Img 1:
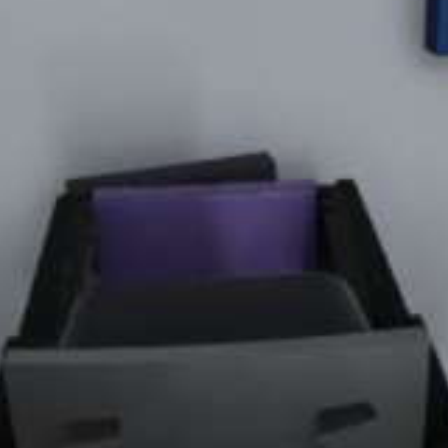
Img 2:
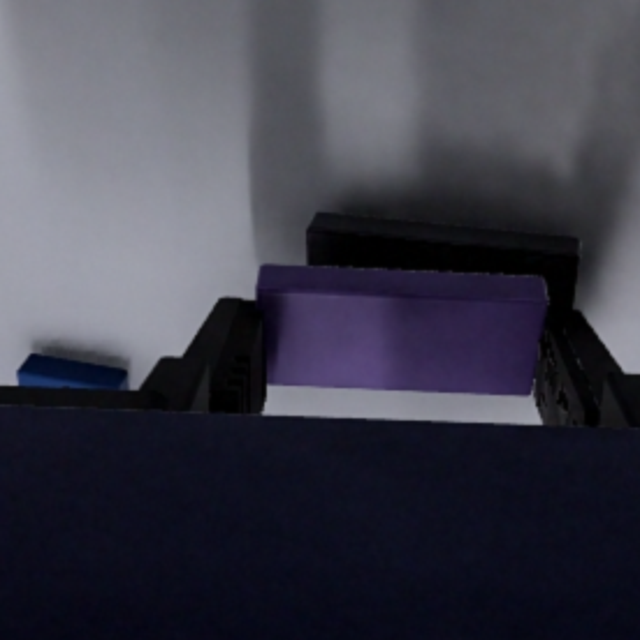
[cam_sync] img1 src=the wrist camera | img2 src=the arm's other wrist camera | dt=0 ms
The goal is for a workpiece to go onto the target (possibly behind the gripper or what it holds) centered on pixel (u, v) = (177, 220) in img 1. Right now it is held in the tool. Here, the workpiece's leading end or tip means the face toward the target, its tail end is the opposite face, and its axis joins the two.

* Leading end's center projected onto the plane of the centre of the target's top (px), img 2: (406, 294)
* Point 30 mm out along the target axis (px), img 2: (406, 408)

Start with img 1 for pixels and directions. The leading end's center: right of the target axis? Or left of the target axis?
Right

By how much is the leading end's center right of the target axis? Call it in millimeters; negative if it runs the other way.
+4.9

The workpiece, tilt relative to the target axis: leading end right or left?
Right

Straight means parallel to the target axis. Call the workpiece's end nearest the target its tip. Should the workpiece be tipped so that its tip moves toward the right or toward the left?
Its tip should move toward the left.
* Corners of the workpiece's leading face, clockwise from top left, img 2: (258, 260), (545, 273), (528, 370), (261, 358)
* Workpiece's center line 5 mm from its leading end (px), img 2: (398, 338)

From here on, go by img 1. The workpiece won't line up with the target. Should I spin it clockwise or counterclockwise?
Spin it 2.6° counterclockwise.

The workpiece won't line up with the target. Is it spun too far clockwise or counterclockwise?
It's spun 2.6° too far clockwise.
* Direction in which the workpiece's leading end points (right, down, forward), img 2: [0.02, -0.66, 0.75]
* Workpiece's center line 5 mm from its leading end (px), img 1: (208, 240)
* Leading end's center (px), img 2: (398, 317)
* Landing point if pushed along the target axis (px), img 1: (201, 215)

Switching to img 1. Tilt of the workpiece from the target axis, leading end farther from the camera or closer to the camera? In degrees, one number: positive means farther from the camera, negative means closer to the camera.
+8.5

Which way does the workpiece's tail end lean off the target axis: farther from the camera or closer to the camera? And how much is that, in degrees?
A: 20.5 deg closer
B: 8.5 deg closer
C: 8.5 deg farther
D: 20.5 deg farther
B
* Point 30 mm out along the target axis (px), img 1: (206, 297)
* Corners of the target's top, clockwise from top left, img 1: (63, 190), (278, 159), (281, 245), (78, 278)
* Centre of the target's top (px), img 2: (437, 295)
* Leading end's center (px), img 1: (208, 230)
